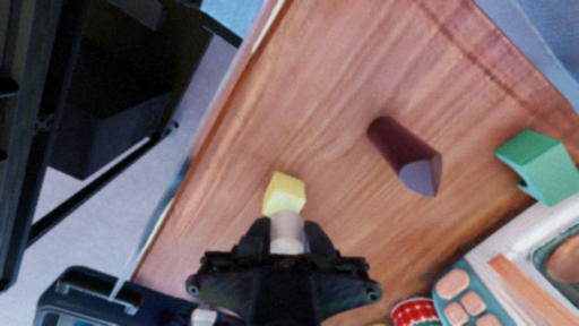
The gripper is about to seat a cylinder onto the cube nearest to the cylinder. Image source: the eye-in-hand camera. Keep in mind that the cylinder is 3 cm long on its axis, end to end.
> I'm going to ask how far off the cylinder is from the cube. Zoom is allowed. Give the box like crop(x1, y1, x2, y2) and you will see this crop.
crop(230, 160, 350, 280)
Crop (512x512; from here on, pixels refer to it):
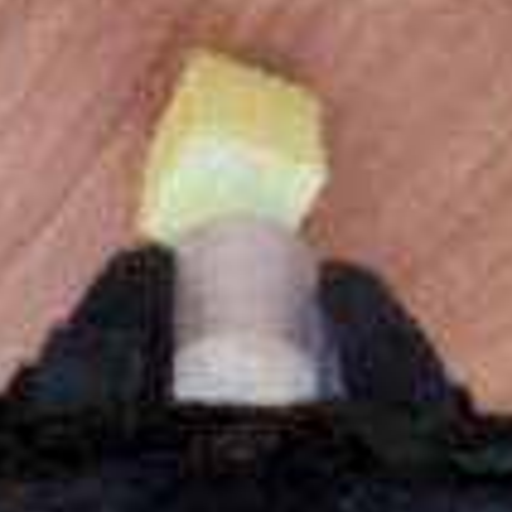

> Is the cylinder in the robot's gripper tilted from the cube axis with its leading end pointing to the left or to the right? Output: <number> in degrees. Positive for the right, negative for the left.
0

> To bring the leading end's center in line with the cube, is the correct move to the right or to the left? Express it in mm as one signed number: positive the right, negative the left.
-2.2

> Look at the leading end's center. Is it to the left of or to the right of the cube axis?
Right

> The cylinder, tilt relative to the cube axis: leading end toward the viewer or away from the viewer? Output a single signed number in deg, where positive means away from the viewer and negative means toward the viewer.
-1

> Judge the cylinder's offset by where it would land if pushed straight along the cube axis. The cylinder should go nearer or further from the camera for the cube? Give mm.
Nearer, 9.3 mm.

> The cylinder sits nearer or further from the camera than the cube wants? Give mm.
Further, 9.3 mm.

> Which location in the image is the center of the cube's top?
(230, 204)

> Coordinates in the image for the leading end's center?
(240, 269)

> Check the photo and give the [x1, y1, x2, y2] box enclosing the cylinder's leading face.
[167, 212, 313, 322]

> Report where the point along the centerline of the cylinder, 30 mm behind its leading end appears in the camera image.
(238, 393)

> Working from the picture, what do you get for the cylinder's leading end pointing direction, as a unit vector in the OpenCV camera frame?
[0.00, -0.49, 0.87]

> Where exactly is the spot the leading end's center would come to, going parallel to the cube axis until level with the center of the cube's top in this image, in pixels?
(240, 240)
